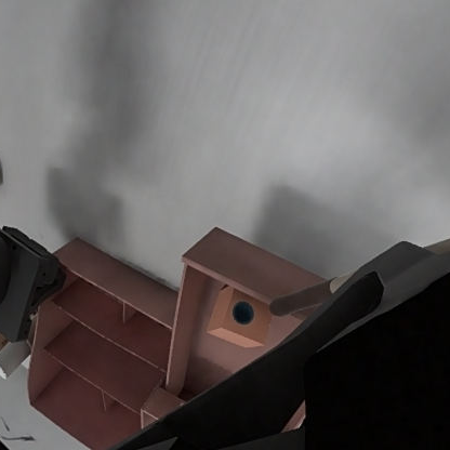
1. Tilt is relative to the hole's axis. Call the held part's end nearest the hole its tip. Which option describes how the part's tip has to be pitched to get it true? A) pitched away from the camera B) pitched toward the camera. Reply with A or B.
B

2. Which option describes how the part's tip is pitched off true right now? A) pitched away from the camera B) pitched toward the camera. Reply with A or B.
A

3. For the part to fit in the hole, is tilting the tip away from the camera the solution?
No

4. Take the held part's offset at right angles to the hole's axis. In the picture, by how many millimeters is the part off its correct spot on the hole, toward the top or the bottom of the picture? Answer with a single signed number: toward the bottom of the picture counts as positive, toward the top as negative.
+2.5 mm

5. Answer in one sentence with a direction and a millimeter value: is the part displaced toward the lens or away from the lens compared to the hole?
It is displaced 2.8 mm away from the lens.

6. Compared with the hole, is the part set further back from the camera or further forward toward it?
Further back

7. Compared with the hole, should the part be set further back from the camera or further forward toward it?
Further forward
